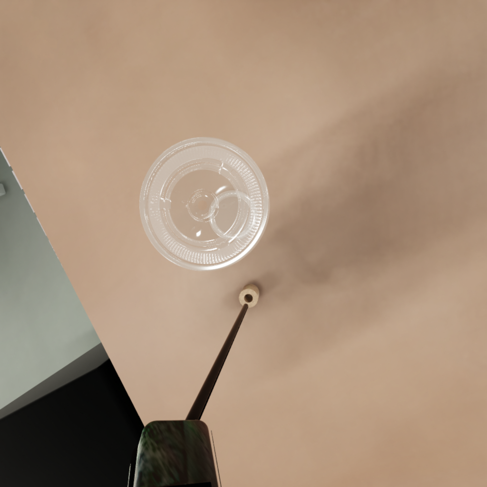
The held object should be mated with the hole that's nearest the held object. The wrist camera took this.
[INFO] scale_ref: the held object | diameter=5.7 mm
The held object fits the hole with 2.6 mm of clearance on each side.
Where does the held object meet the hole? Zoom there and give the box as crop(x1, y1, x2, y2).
crop(190, 260, 290, 360)
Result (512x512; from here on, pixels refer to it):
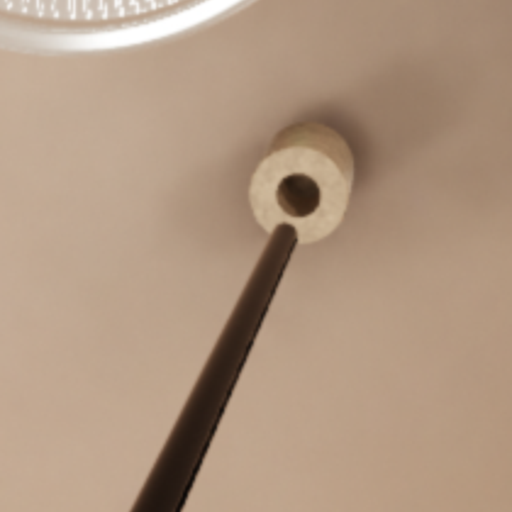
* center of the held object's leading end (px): (285, 235)
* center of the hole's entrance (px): (298, 195)
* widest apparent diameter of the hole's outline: 45 px
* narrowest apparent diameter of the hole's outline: 43 px
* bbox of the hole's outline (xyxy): [276, 173, 320, 217]
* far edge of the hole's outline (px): (291, 216)
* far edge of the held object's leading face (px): (280, 248)
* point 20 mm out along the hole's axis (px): (289, 220)
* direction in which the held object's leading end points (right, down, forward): [0.15, -0.04, 0.99]
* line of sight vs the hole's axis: 17°
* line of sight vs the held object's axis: 19°
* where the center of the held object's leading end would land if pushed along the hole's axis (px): (300, 189)
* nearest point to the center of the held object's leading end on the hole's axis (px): (282, 242)
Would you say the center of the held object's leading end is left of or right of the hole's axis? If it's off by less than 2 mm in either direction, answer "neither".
neither
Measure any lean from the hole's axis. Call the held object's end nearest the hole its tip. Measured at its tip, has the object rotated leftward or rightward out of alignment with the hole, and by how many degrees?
Rightward, 2°
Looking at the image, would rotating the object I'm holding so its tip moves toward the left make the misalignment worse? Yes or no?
No
